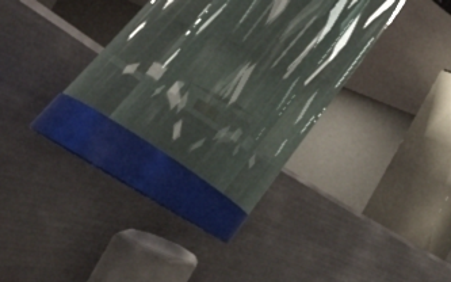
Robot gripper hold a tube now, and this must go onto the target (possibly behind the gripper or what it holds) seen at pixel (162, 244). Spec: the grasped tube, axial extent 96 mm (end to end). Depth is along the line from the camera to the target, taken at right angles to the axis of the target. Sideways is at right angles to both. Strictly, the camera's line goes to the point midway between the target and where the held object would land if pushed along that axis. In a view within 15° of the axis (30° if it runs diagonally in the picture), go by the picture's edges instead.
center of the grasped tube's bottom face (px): (141, 194)
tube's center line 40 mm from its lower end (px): (287, 16)
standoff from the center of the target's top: 6.8 mm
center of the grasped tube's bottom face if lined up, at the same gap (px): (182, 210)
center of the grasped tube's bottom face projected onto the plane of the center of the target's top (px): (120, 232)
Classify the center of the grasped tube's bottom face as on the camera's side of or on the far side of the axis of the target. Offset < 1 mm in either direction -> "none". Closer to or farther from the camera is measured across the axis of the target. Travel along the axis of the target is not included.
camera's side
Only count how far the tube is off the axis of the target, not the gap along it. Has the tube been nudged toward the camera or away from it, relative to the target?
Toward it
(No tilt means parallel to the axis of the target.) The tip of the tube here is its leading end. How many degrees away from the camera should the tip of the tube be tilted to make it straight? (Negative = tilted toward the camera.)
8°
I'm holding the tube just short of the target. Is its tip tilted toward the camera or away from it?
Toward the camera.
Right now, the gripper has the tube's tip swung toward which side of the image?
Left
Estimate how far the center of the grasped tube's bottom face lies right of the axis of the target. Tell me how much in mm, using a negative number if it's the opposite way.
-5.7
